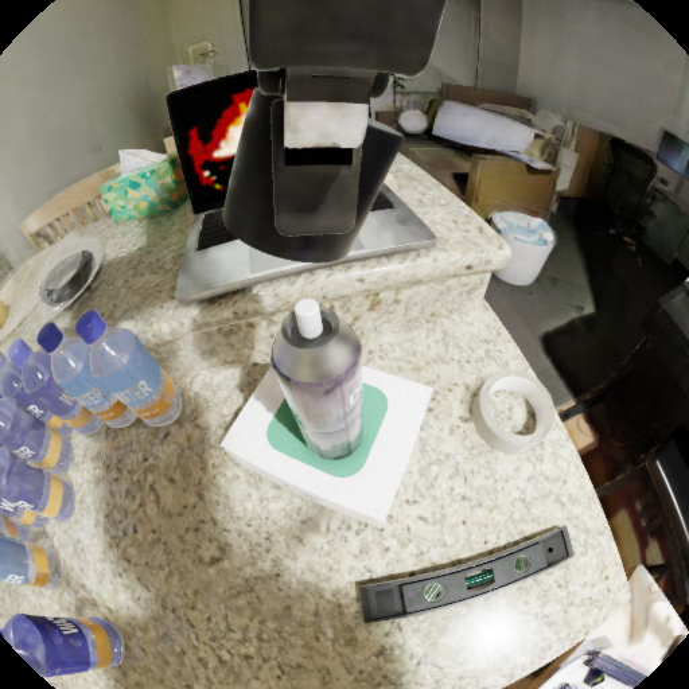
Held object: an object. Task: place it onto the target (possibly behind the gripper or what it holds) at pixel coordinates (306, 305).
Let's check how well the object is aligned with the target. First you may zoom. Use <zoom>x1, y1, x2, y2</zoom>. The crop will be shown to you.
<zoom>200, 160, 400, 360</zoom>
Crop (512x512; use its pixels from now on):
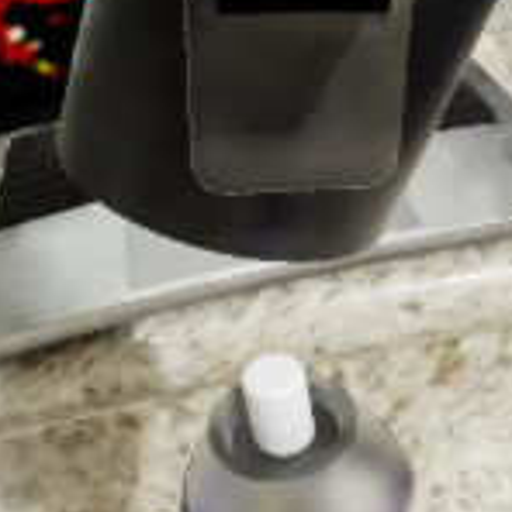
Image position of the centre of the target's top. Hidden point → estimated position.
[271, 372]
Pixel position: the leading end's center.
[229, 163]
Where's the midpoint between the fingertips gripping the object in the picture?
[271, 102]
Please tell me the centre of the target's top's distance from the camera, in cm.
14.7 cm
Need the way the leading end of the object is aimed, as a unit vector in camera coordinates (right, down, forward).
[-0.36, 0.65, 0.67]
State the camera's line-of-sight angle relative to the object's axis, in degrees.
64 degrees
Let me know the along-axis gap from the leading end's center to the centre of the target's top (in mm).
44.4 mm
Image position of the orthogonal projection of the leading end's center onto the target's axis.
[229, 162]
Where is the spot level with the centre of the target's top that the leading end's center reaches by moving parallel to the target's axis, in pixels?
[271, 373]
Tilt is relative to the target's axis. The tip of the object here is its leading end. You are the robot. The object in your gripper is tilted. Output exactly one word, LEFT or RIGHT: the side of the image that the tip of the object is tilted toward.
LEFT
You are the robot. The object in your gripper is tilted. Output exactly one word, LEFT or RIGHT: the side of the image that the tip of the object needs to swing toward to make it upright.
RIGHT
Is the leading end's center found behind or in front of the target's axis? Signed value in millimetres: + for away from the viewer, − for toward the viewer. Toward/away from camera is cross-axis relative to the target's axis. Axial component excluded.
-0.5
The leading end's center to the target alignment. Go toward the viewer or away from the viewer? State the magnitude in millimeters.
Away, 0.5 mm
